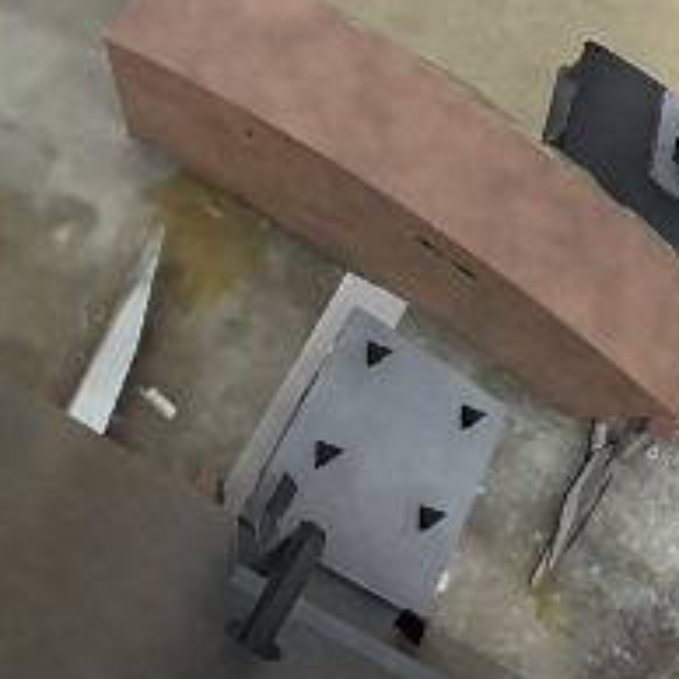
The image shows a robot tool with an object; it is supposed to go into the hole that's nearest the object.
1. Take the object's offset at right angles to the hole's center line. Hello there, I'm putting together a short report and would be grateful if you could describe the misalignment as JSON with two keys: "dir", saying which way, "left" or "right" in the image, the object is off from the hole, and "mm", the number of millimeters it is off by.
{"dir": "left", "mm": 12}

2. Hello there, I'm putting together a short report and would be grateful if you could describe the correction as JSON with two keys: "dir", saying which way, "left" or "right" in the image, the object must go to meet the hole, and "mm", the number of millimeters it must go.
{"dir": "right", "mm": 12}
